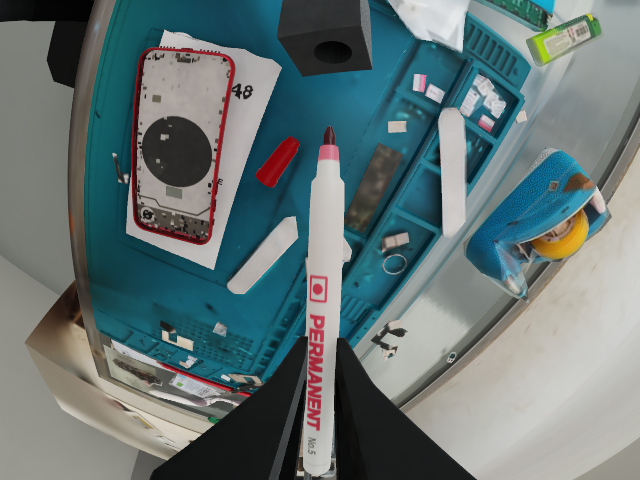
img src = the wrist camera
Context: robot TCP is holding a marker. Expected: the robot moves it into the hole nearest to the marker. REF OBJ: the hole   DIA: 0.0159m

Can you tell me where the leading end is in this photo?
(329, 125)
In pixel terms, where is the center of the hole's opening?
(332, 52)
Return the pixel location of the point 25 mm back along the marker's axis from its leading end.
(327, 191)
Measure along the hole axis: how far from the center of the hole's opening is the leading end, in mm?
35 mm
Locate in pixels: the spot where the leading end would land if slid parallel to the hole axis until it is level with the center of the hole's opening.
(332, 52)
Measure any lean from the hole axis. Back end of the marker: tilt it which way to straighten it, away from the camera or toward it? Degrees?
Toward the camera, 4.5°
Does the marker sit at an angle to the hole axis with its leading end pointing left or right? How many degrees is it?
0.4° left
